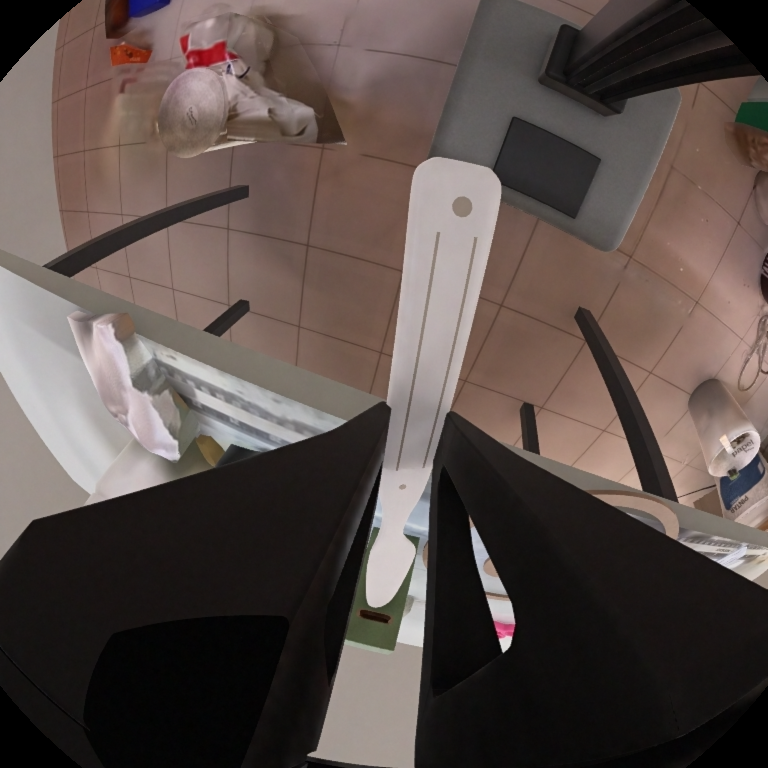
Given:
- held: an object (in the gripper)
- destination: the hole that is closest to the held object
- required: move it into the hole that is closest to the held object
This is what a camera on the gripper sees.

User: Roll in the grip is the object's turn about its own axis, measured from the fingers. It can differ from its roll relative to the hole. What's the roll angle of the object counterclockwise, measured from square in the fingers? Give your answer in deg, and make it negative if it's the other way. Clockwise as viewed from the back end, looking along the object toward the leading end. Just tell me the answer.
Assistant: 18.5

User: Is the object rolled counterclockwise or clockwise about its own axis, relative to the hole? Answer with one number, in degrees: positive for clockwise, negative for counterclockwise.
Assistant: -24.8

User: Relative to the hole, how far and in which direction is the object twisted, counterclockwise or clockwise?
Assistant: It's twisted 24.8° counterclockwise.

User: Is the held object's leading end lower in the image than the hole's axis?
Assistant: No

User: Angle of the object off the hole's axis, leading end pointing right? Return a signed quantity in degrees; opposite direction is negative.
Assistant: -0.6

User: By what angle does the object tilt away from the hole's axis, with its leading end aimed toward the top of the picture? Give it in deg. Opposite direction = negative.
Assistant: -6.5

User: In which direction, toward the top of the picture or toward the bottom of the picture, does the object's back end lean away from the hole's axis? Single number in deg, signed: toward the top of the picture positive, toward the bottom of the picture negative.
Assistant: 6.5

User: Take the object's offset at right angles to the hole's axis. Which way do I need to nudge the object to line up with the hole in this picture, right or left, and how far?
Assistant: Left, 0.9 mm
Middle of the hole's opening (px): [374, 616]
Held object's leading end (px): [377, 606]
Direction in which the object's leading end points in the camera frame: [-0.10, 0.83, 0.55]

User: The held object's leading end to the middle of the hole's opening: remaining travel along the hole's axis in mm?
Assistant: Hard to tell from nearly end-on: probably 2 to 23 mm. A look from the side would help.
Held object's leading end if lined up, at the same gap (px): [376, 613]
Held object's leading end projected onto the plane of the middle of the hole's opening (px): [376, 609]
